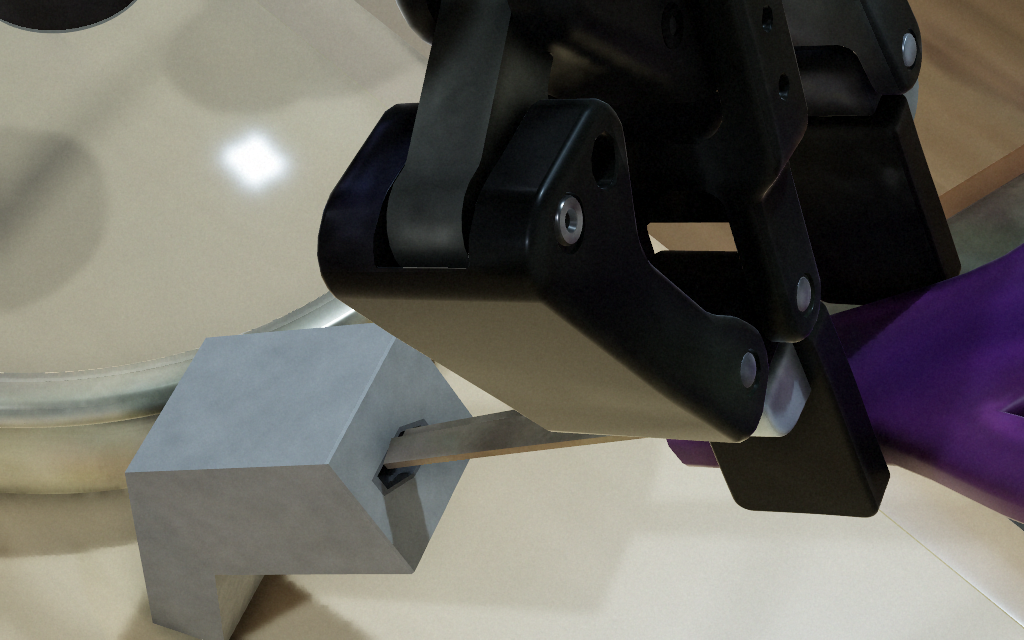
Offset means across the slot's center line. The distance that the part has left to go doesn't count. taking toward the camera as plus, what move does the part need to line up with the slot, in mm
-3.7 mm
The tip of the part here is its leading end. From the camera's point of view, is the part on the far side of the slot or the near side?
The near side
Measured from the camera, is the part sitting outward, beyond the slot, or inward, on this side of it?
Inward
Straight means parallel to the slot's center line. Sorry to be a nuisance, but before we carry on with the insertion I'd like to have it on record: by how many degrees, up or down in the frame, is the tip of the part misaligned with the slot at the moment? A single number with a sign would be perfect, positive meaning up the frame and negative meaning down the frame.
-5°
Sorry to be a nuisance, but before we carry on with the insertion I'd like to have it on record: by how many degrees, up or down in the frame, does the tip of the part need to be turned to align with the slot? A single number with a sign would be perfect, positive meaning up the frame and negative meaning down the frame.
+5°
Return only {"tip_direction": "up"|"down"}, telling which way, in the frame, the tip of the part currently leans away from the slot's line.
{"tip_direction": "down"}
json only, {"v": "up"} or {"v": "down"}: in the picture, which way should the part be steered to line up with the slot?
{"v": "down"}
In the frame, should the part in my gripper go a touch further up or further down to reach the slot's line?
down
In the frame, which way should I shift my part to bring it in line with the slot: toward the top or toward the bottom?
bottom
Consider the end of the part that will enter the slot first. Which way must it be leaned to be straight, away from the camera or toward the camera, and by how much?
Toward the camera, 3°
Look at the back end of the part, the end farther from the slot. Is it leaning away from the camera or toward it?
Toward it
